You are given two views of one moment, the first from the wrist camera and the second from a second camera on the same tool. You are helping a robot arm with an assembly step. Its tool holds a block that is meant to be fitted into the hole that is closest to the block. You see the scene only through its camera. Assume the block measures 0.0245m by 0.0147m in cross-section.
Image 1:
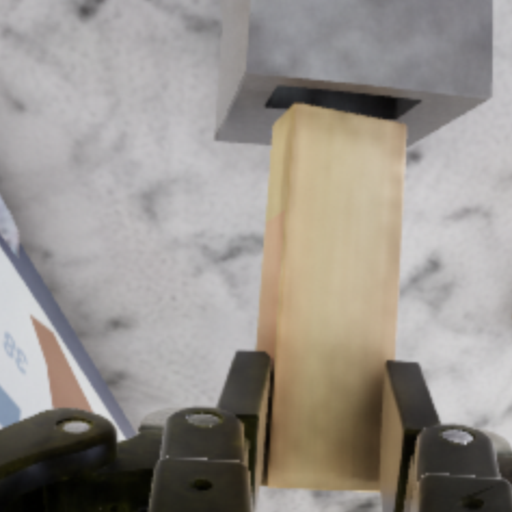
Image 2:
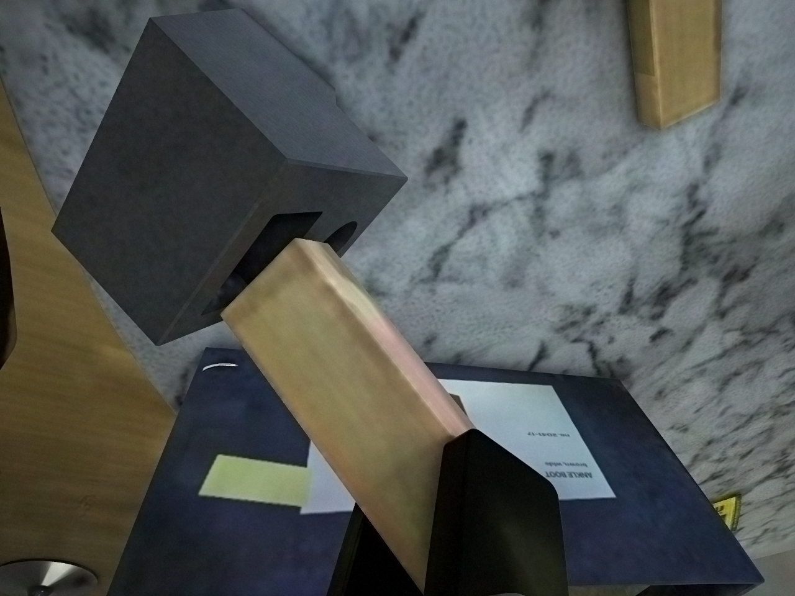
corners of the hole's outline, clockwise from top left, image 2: (273, 214), (324, 211), (257, 295), (199, 316)
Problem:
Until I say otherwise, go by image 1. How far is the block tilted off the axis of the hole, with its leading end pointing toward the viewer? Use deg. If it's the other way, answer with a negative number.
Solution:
-7
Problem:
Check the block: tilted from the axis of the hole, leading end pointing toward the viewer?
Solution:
no
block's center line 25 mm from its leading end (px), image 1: (331, 240)
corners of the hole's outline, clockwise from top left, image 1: (277, 85), (423, 100), (395, 120), (263, 107)
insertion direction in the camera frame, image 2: [-0.69, -0.72, 0.05]
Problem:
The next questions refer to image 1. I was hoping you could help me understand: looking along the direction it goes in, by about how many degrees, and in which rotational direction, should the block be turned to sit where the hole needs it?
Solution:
8° counterclockwise
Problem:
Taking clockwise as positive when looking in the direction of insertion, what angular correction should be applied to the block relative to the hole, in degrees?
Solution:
-8°
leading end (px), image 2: (275, 276)
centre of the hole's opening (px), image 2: (264, 261)
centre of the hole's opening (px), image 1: (340, 103)
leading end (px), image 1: (339, 123)
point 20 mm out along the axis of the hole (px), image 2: (325, 326)
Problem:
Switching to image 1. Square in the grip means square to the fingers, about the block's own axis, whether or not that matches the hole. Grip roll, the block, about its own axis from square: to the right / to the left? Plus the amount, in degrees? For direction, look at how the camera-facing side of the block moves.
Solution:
18 degrees right
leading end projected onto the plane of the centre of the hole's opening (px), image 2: (262, 262)
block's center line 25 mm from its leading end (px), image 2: (343, 366)
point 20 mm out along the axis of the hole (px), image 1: (336, 197)
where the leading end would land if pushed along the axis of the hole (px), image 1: (340, 102)
